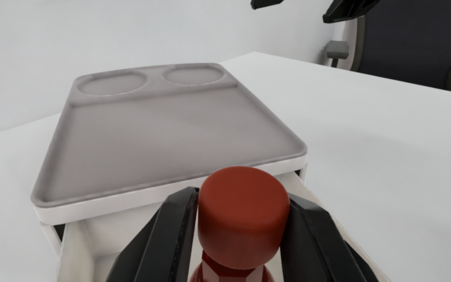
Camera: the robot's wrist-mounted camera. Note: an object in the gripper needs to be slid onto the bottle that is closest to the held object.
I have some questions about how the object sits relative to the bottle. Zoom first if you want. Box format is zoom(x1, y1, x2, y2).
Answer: zoom(160, 132, 310, 282)
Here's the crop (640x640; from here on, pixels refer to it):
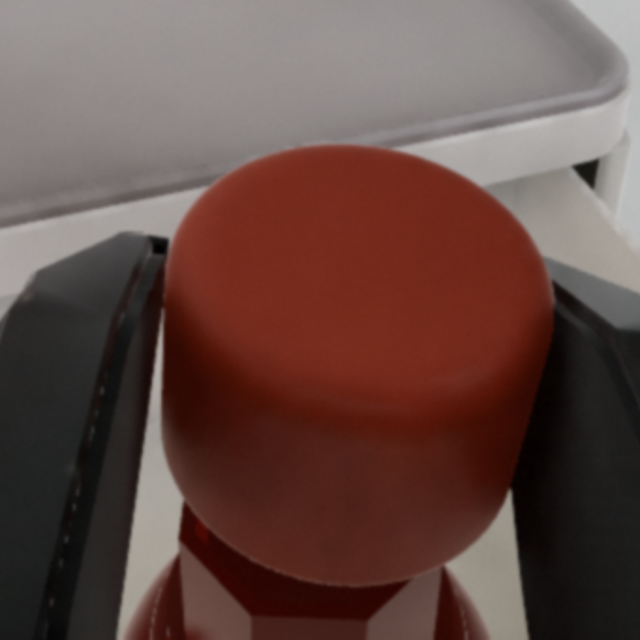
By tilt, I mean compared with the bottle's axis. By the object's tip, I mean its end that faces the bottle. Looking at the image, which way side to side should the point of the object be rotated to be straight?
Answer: Right
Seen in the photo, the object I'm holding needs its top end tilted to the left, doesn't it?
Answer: Yes
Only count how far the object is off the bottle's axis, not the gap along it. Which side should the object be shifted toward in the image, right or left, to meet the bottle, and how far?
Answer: Left, 2.0 mm
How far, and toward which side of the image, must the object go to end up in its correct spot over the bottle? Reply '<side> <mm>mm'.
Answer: left 2.0mm
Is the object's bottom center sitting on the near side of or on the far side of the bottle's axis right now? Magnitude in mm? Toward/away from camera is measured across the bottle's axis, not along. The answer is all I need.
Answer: Near side, 0.2 mm
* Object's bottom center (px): (337, 424)
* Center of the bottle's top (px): (312, 494)
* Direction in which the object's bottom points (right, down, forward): [-0.07, 0.84, 0.54]
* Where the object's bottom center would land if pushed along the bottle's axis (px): (334, 497)
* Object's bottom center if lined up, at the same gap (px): (314, 421)
